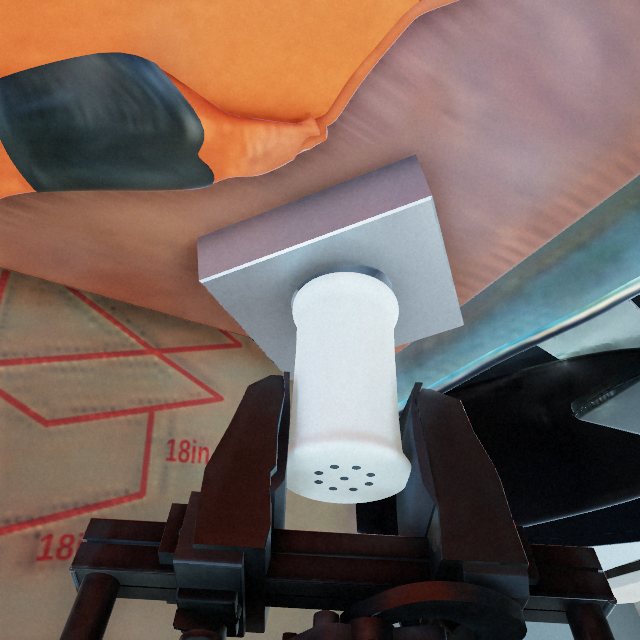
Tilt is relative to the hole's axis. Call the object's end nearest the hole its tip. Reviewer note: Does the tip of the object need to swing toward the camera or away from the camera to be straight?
The tip needs to swing 6.9° toward the camera.
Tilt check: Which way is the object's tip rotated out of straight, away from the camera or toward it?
The tip is rotated 6.9° away from the camera.
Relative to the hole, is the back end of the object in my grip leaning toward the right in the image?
No
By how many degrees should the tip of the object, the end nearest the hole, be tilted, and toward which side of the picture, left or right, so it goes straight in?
10.0° to the left
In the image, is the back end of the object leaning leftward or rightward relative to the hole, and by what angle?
Leftward, 10.0°
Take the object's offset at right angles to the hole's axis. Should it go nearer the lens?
No
